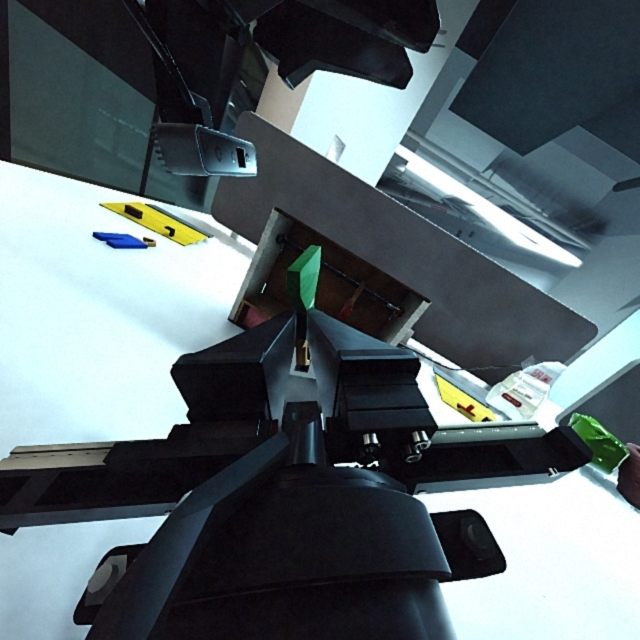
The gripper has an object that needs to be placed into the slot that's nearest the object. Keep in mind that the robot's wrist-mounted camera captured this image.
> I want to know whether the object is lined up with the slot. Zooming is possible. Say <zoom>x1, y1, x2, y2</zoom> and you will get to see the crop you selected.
<zoom>230, 280, 380, 430</zoom>
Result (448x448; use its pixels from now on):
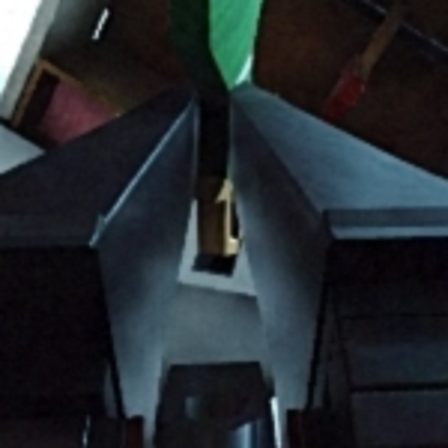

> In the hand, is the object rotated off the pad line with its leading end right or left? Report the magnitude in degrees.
0 degrees

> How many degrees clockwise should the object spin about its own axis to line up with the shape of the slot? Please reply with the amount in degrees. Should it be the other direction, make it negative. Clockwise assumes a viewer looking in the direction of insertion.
-2

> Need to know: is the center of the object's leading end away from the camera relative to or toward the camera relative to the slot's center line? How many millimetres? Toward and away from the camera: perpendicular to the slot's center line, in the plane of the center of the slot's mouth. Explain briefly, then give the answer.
Leading end at x=224, y=251, slot at x=224, y=235
Gap along the axis ≈ 5.8 mm
Pushed straight in, it lands at x=224, y=266
Its miss has a component of 30.3 px toward the camera
Scale that way ≈ 2.7 px/mm
Offset = 30.3 / 2.7 = 11.2 mm
Answer: toward, 11.2 mm

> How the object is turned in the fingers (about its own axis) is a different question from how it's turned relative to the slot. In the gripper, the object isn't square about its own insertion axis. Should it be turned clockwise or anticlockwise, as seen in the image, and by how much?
anticlockwise, 17°

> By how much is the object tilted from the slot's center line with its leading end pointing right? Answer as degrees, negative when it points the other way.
0

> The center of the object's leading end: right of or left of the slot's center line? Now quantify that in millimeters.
right, 0.2 mm

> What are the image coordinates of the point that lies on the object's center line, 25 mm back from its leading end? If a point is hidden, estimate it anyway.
x=225, y=179
